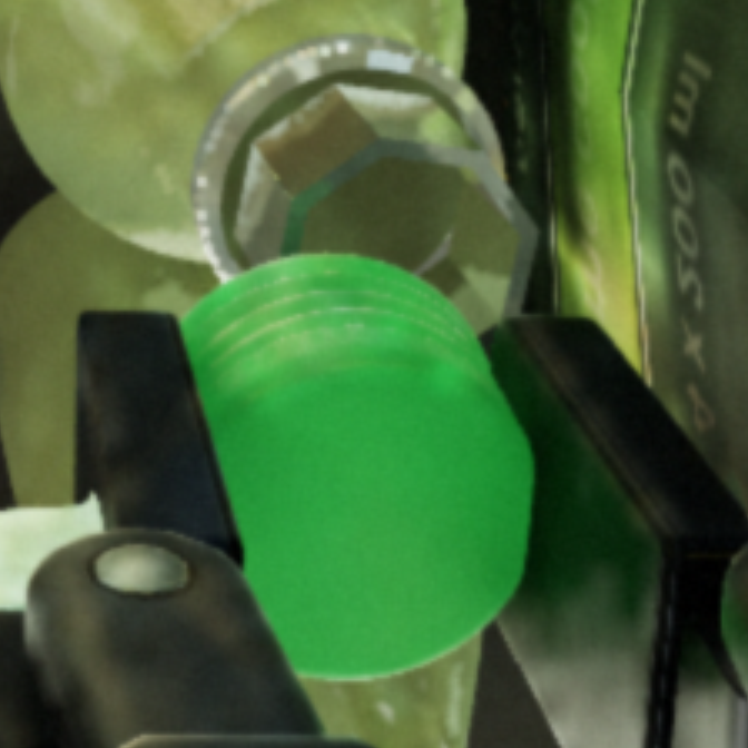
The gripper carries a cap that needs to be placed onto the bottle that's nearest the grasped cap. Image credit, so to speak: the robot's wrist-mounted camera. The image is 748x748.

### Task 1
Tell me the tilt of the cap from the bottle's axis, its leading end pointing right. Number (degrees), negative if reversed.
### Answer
3

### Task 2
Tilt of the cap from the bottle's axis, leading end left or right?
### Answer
Right

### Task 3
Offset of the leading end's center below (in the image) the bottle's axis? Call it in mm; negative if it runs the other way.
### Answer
9.8

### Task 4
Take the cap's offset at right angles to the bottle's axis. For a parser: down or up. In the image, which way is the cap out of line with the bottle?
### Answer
down

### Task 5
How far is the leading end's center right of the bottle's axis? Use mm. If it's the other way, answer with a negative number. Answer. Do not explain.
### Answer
-7.2

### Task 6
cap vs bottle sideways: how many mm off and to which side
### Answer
7.2 mm, left

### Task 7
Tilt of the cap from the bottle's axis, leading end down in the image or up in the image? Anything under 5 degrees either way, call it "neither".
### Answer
neither

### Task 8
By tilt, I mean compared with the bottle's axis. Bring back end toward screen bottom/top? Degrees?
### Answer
Toward screen top, 3°
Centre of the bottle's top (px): (405, 265)
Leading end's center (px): (312, 403)
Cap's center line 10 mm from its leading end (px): (336, 467)
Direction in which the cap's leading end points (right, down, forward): [-0.02, -0.30, 0.95]
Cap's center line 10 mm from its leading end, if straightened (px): (344, 461)
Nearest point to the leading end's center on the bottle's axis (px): (414, 277)
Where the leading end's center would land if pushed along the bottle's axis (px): (305, 390)
